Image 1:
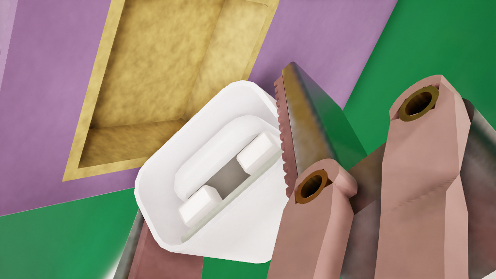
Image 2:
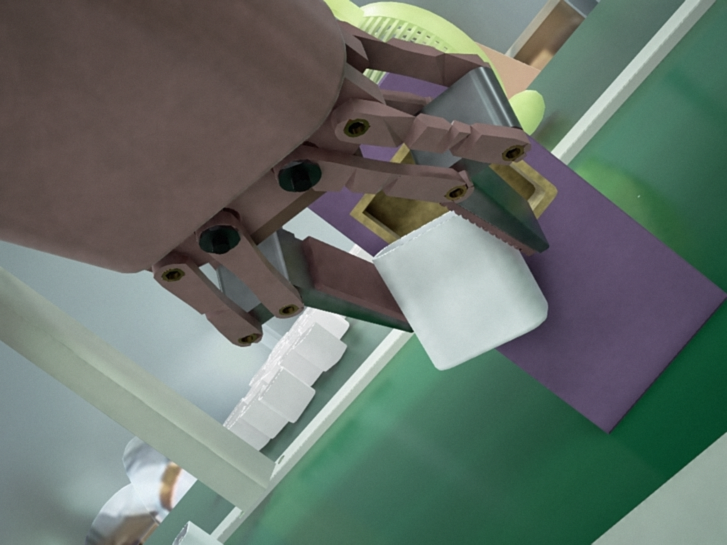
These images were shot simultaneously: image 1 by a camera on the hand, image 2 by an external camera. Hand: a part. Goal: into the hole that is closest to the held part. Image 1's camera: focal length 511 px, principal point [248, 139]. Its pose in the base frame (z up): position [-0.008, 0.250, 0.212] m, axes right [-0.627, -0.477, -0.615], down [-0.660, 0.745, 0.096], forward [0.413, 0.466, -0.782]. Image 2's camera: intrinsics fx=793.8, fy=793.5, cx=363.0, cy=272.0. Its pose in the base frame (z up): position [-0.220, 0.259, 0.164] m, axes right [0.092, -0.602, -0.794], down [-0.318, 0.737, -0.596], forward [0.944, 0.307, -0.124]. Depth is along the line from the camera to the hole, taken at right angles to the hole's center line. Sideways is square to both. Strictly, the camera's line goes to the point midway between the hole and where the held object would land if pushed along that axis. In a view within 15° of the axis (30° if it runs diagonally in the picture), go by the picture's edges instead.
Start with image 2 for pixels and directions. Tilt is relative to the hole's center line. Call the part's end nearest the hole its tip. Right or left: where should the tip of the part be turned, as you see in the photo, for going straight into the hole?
left

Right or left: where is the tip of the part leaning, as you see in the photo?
right

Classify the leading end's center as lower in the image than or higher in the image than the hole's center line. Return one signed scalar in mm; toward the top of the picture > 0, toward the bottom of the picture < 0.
-25

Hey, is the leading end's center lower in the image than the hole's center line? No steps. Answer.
Yes

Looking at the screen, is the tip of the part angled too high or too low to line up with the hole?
Too high

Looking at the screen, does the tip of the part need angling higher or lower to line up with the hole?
Lower

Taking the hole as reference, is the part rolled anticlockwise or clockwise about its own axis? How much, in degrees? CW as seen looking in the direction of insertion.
Clockwise, 22 degrees

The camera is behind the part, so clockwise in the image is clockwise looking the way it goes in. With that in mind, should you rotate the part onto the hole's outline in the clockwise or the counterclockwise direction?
Rotate it in the counterclockwise direction.

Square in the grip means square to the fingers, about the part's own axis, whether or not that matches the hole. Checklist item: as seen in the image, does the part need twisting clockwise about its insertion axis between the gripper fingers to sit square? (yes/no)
No

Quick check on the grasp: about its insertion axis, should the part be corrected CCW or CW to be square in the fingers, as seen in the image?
CCW

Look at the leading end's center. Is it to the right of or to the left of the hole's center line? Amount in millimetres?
Right, 3 mm
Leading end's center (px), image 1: [228, 148]
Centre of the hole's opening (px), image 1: [181, 79]
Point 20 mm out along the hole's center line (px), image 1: [233, 118]
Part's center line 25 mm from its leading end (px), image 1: [272, 214]
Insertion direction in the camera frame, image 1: [-0.70, -0.53, 0.49]
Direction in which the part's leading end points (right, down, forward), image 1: [-0.49, -0.70, 0.52]
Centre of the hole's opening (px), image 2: [455, 201]
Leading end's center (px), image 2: [466, 272]
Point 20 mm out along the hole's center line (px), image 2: [462, 207]
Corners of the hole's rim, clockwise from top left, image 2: [443, 107], [548, 190], [466, 292], [362, 212]
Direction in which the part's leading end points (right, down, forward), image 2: [0.26, -0.24, 0.94]
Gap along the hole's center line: 10 mm
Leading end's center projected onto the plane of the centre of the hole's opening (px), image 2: [463, 267]
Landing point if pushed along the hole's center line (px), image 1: [205, 130]
